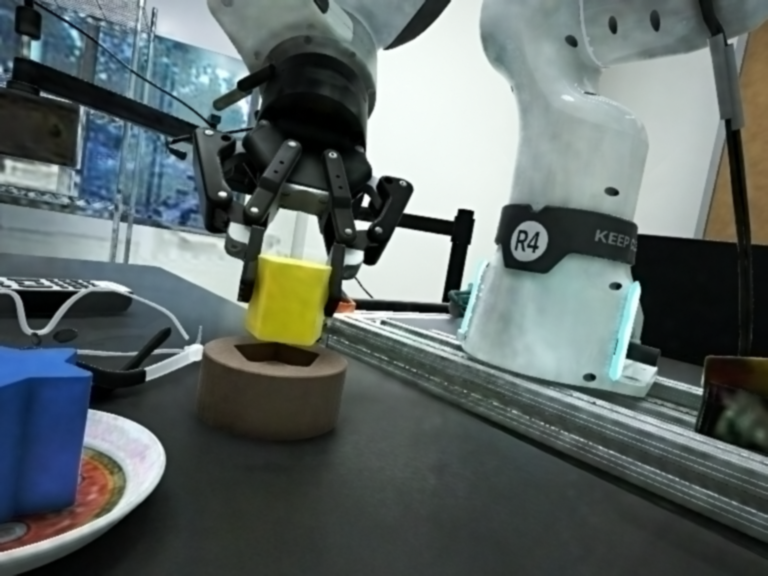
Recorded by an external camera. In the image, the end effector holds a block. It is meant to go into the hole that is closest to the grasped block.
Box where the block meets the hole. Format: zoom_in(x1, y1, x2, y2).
zoom_in(220, 260, 390, 430)
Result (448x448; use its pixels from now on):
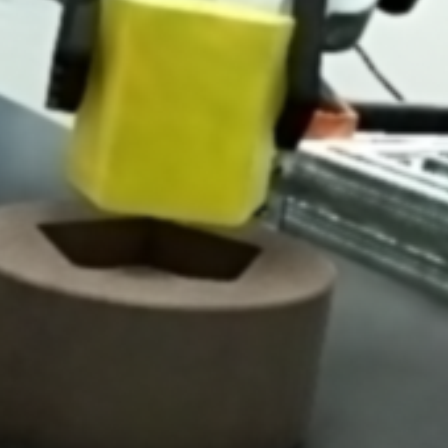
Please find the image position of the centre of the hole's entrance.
(153, 246)
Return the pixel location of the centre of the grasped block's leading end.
(167, 198)
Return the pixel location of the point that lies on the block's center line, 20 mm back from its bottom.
(184, 100)
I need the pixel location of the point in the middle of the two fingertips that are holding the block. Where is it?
(179, 115)
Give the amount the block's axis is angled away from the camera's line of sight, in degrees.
77
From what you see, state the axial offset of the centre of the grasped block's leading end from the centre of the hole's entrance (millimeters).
9.1
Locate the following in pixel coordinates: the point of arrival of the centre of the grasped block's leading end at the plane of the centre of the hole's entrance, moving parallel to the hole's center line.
(161, 242)
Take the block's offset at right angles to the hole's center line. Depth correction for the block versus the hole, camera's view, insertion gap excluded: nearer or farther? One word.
nearer
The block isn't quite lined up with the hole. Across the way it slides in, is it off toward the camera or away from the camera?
away
